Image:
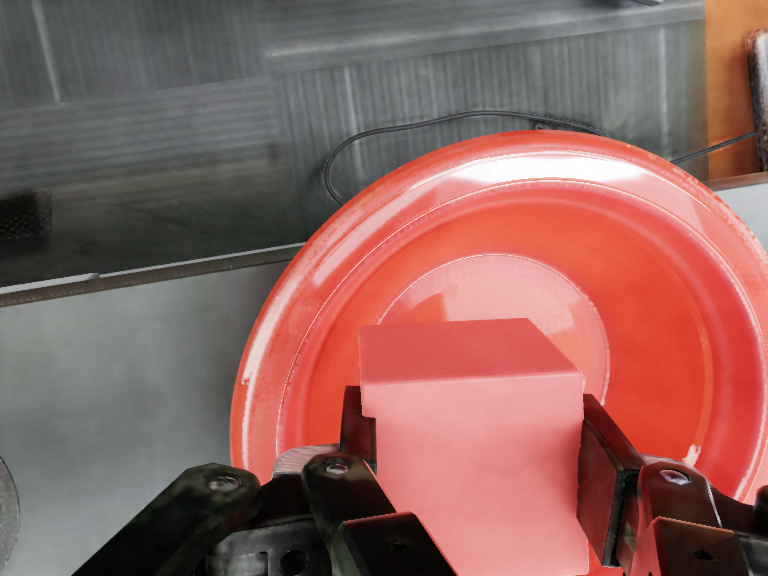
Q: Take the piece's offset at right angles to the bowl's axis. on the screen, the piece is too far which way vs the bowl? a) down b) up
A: b

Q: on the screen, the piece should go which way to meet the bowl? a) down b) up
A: a

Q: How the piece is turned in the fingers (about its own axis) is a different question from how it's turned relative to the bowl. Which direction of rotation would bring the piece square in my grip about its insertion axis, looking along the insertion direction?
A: Clockwise

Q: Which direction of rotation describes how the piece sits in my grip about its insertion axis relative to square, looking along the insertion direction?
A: Counterclockwise

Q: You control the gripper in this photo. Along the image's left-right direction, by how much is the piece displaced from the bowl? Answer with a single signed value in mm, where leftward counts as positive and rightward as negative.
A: +28 mm

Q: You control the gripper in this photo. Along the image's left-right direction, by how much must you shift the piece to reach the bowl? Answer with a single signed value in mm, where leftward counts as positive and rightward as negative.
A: -28 mm

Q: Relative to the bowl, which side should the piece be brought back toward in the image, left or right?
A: Right

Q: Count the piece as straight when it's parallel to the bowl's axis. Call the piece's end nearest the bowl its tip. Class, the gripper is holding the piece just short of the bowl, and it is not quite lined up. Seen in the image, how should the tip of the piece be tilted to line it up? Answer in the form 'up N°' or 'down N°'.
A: up 4°

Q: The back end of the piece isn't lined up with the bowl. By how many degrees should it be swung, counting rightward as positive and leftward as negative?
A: +6°

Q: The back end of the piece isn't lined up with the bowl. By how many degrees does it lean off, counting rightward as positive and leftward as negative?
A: -6°
